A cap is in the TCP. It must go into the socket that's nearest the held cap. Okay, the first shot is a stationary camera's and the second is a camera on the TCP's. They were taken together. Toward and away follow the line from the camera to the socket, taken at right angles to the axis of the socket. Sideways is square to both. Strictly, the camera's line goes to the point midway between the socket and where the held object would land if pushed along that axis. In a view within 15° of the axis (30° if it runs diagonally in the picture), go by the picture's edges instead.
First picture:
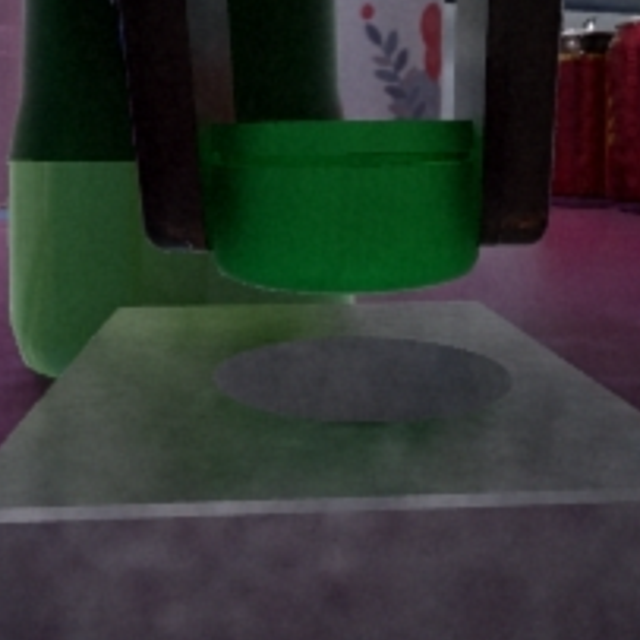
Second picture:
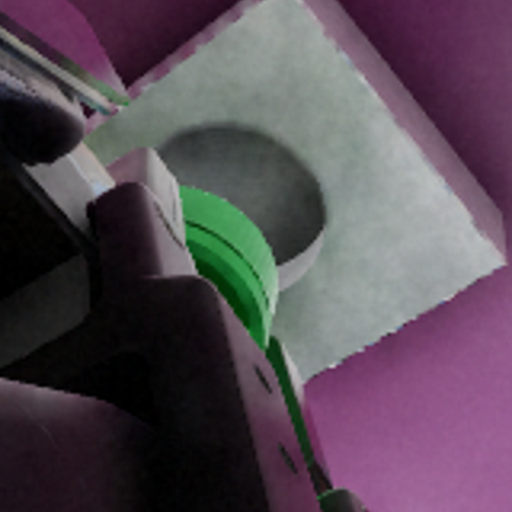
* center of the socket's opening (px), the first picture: (360, 371)
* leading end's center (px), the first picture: (344, 271)
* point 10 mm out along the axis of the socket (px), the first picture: (360, 273)
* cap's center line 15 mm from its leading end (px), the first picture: (342, 135)
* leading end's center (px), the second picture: (180, 270)
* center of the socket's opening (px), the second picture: (226, 215)
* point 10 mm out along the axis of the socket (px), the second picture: (212, 245)
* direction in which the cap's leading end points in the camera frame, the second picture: [0.24, -0.26, 0.93]
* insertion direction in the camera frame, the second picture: [0.27, -0.27, 0.93]
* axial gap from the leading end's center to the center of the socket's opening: 9.1 mm
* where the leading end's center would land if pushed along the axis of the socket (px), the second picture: (193, 242)
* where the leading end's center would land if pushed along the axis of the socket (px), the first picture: (345, 353)
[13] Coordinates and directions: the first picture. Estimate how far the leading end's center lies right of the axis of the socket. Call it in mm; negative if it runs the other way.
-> -1.7
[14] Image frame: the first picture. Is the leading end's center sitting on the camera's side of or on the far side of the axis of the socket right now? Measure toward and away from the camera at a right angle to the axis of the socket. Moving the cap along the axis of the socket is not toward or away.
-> far side
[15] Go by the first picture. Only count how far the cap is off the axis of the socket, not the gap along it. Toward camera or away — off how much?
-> 7.0 mm away from the camera.
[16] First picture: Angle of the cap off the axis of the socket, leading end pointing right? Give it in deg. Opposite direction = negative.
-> 0
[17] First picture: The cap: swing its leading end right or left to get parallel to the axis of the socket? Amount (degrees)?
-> 0°
